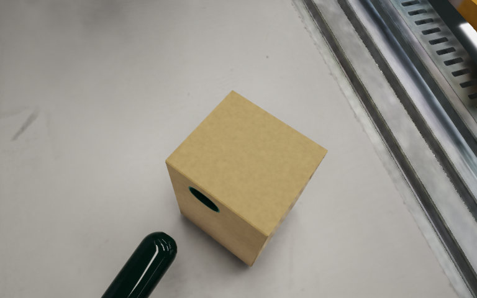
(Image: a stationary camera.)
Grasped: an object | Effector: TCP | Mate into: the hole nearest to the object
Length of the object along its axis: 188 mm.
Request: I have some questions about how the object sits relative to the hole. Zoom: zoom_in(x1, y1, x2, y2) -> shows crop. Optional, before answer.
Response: zoom_in(50, 98, 250, 298)
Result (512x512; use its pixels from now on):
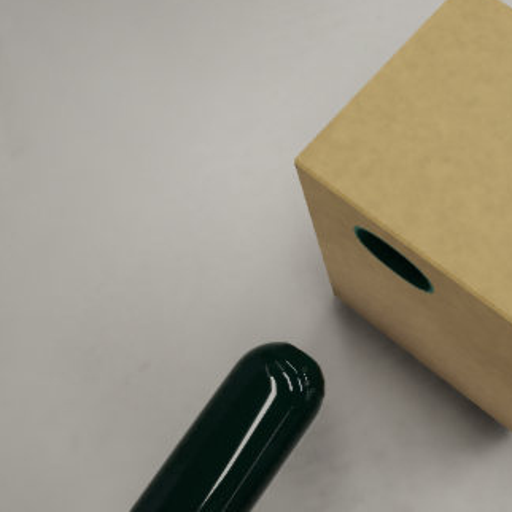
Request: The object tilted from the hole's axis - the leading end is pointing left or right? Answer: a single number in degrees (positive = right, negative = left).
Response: -4.9
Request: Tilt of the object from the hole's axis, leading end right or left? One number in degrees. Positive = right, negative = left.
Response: -4.9
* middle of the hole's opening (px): (393, 260)
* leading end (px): (303, 352)
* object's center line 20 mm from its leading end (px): (217, 473)
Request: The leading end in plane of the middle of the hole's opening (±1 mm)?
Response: no
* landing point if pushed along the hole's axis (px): (389, 251)
